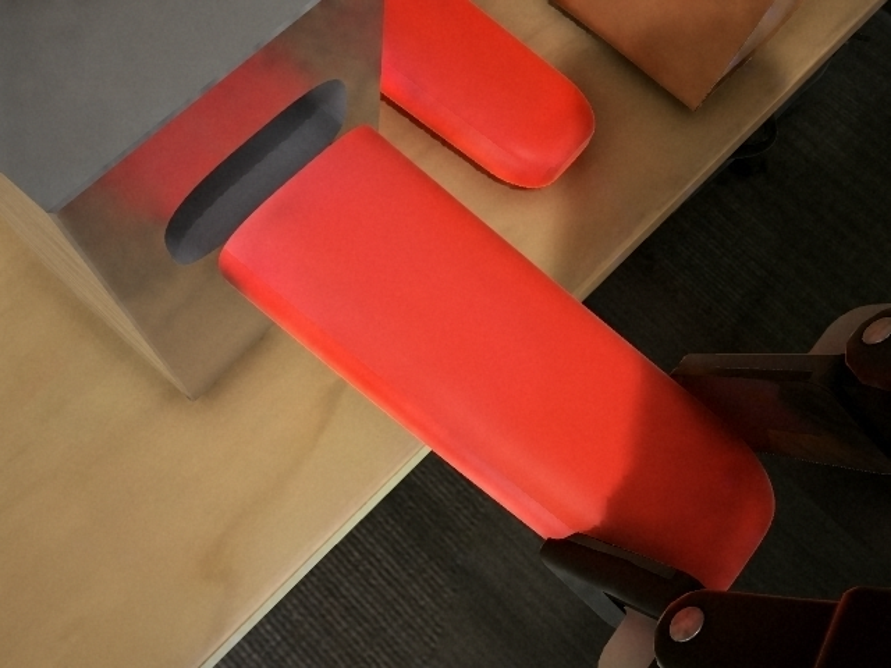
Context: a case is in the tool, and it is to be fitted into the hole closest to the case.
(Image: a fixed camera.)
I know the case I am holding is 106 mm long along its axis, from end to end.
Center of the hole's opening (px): (262, 171)
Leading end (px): (299, 201)
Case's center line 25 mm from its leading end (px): (394, 279)
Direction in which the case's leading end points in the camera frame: [-0.76, -0.63, 0.16]
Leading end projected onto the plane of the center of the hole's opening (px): (277, 182)
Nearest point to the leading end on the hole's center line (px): (286, 191)
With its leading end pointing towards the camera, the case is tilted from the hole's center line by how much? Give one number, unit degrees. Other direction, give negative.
-1
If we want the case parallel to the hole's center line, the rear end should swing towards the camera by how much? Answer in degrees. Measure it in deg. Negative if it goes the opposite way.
-1
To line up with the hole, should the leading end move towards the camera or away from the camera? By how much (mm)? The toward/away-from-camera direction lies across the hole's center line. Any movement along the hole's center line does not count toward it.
8.1 mm towards
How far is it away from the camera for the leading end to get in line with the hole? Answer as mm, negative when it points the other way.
-8.1
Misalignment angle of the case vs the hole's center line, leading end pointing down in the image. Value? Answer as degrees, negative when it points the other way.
0
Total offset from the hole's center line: 8.1 mm
